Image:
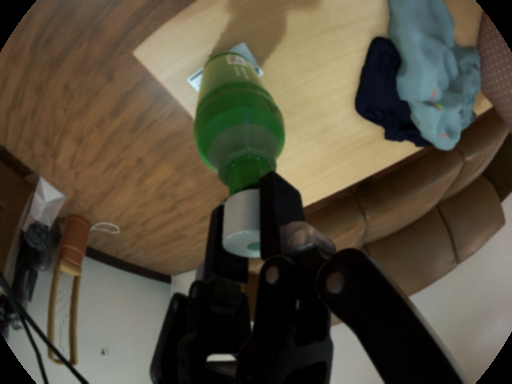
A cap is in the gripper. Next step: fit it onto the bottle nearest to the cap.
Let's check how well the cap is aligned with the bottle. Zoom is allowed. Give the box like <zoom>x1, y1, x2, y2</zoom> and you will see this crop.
<zoom>200, 170, 300, 270</zoom>
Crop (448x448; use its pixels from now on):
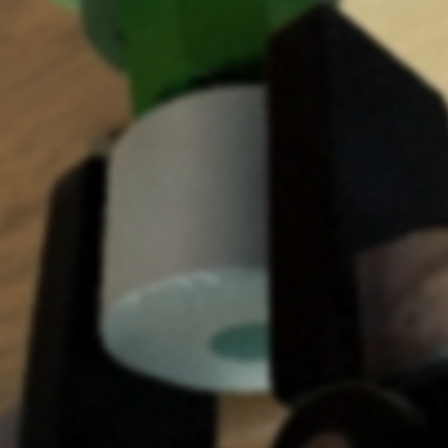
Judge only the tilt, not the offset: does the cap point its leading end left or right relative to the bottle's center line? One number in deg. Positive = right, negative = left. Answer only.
8
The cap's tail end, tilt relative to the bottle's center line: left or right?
Left
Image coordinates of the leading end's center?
[247, 168]
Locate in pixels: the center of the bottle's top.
[239, 125]
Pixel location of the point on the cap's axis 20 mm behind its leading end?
[254, 337]
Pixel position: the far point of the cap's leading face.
[261, 235]
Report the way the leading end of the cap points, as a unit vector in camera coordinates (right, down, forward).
[-0.04, -0.78, 0.62]
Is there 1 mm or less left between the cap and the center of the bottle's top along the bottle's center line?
No
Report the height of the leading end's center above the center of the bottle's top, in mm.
6.1 mm
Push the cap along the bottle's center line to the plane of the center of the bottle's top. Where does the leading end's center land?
[238, 124]
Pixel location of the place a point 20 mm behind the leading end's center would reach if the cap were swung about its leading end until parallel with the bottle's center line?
[283, 334]
